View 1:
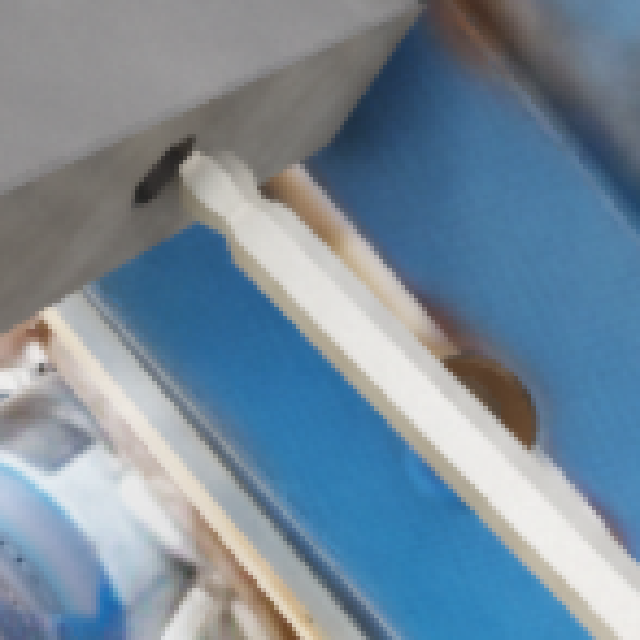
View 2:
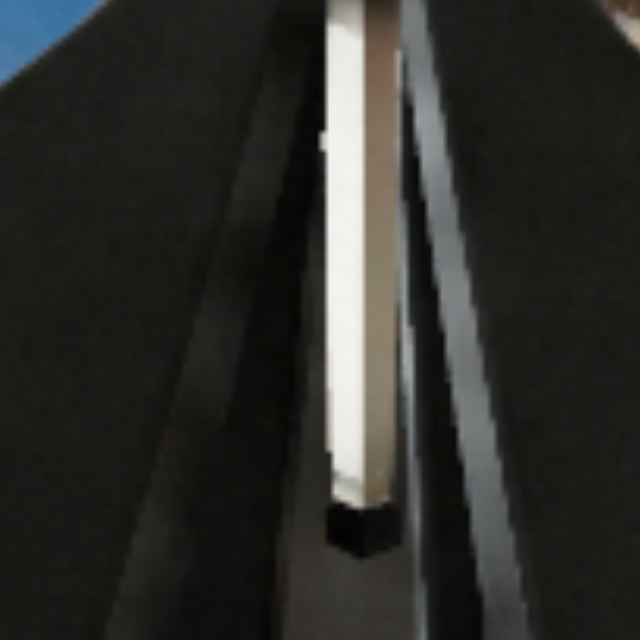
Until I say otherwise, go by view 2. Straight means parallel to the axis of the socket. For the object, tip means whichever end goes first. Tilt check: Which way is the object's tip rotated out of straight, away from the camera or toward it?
The tip is rotated 8.5° away from the camera.

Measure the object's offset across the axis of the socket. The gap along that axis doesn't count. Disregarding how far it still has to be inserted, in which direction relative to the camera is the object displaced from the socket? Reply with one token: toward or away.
away

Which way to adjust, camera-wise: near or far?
Near.
